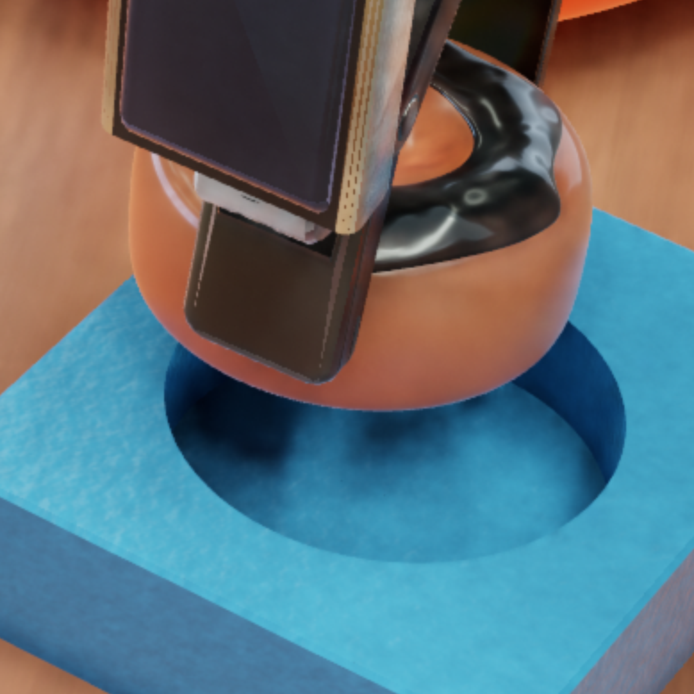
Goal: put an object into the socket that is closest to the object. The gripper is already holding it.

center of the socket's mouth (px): (395, 403)
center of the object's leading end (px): (350, 281)
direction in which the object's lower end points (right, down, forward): [-0.12, 0.78, 0.62]
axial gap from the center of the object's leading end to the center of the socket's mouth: 11.0 mm
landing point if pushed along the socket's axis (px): (343, 343)
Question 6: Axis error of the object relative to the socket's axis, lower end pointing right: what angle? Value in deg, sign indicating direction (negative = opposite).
-1
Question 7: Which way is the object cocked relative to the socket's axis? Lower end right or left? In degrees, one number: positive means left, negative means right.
1
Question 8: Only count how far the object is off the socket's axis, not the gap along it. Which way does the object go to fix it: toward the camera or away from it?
Toward the camera, 10.9 mm.
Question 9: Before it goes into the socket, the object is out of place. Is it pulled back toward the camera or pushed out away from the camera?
Pushed out
